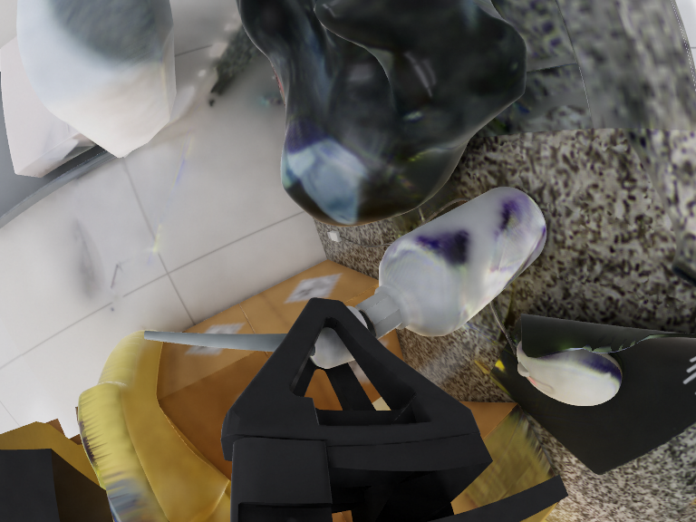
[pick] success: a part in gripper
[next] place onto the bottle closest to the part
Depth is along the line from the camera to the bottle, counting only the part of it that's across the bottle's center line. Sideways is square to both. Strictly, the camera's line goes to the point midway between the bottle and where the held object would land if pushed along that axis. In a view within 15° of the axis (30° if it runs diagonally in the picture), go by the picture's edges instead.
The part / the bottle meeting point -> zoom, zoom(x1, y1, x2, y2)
zoom(160, 200, 410, 450)
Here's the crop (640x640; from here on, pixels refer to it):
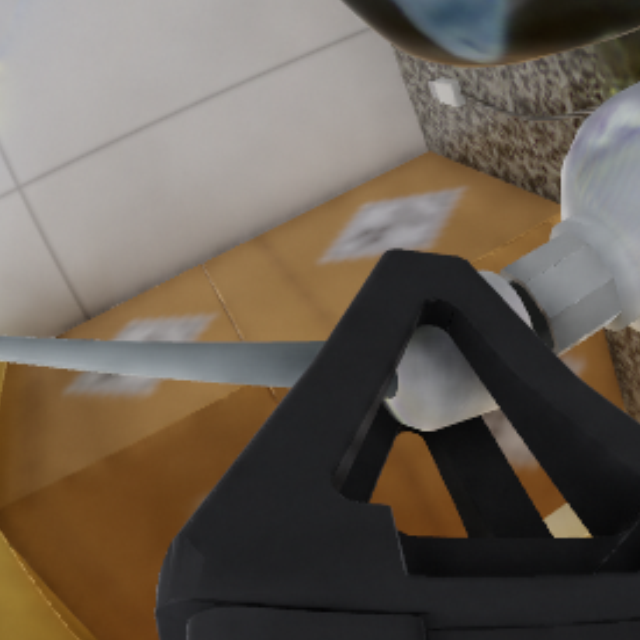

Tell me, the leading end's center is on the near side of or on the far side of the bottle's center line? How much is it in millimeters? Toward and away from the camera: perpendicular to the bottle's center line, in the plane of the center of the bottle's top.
0.2 mm to the near side

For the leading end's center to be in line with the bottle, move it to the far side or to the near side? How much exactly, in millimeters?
0.2 mm to the far side

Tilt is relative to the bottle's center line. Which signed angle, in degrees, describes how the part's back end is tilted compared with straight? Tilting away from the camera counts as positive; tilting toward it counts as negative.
-17°

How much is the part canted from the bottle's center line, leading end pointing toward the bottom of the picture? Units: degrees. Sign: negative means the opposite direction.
12

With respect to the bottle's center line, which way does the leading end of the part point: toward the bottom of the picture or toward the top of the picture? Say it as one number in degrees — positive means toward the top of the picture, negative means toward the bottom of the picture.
-12

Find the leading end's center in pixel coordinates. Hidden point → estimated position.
[494, 337]

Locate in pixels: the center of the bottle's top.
[526, 316]

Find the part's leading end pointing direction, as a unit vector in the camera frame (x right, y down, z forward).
[0.82, -0.11, 0.57]

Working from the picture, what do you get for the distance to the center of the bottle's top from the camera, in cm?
14.5 cm

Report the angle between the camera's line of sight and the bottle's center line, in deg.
71

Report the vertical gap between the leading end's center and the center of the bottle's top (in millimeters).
7.4

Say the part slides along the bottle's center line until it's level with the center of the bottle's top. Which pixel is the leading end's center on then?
[527, 317]

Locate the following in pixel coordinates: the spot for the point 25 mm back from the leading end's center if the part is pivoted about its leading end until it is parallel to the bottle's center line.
[375, 406]
